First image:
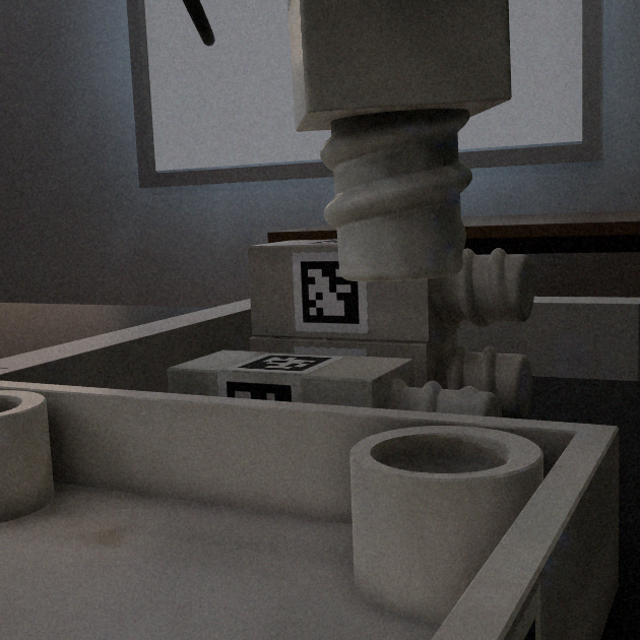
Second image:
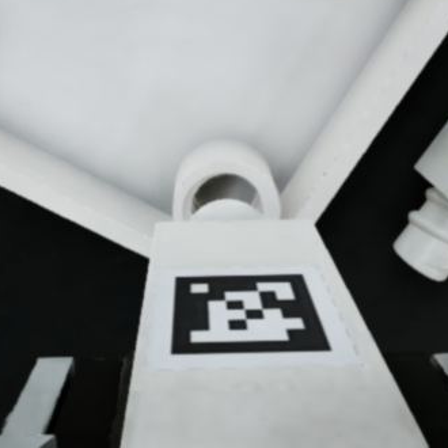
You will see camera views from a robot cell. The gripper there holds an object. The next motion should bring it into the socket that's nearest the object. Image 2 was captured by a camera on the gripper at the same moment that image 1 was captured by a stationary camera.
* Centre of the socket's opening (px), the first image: [440, 451]
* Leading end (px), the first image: [401, 276]
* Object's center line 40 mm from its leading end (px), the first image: [388, 25]
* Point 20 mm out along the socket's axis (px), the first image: [437, 335]
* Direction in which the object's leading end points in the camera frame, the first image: [0.07, 0.99, 0.12]
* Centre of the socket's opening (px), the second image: [223, 210]
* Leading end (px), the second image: [226, 235]
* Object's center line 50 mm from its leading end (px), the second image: [244, 365]
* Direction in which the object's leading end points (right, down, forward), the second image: [-0.02, -0.36, 0.93]
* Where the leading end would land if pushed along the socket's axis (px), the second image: [221, 191]
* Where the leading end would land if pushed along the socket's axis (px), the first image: [406, 453]
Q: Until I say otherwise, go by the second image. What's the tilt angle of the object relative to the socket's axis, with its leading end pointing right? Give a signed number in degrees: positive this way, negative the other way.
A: -1
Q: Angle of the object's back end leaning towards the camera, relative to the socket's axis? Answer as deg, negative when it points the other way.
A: 1
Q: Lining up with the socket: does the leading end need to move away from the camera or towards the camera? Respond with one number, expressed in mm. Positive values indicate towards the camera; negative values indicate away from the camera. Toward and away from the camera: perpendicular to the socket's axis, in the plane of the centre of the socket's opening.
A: -5.9
